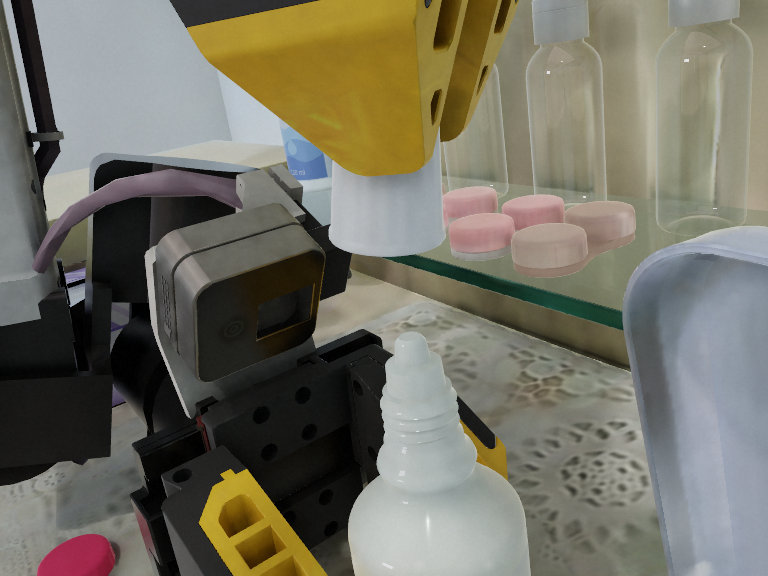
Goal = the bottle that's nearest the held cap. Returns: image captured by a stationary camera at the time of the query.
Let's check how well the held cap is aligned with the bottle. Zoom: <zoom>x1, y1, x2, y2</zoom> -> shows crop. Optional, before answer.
<zoom>270, 140, 510, 380</zoom>
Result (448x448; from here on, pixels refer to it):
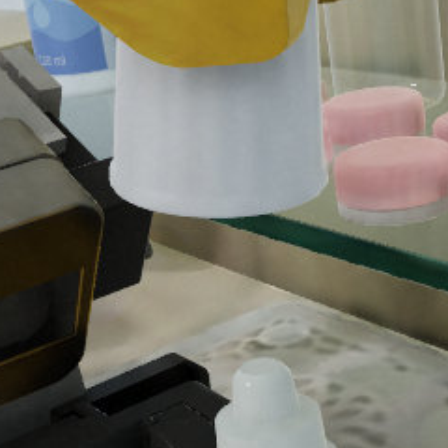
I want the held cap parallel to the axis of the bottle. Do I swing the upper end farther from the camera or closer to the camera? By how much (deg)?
Farther, 3°
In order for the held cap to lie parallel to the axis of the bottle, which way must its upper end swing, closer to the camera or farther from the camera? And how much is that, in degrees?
Farther, 3°
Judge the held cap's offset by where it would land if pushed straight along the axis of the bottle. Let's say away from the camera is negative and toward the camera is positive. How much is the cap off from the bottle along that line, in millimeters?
-1 mm
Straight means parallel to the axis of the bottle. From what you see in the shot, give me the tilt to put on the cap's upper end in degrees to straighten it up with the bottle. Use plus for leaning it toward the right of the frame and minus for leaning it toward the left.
-8°
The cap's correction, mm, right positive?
1 mm
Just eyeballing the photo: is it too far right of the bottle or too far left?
It's too far left.
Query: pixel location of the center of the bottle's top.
(260, 366)
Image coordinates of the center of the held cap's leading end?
(218, 180)
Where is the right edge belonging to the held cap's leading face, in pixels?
(327, 178)
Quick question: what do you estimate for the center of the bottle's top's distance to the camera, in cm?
14.6 cm
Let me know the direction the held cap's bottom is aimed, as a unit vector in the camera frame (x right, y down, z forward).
[0.01, 0.92, 0.40]
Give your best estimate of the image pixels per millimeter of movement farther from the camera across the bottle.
3.5
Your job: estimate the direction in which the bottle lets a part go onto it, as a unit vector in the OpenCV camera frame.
[0.15, 0.93, 0.34]
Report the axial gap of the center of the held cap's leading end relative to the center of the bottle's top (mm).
23 mm
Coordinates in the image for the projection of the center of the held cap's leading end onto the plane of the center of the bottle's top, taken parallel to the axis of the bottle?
(248, 365)
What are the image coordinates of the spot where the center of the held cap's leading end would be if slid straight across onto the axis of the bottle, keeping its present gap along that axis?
(231, 181)
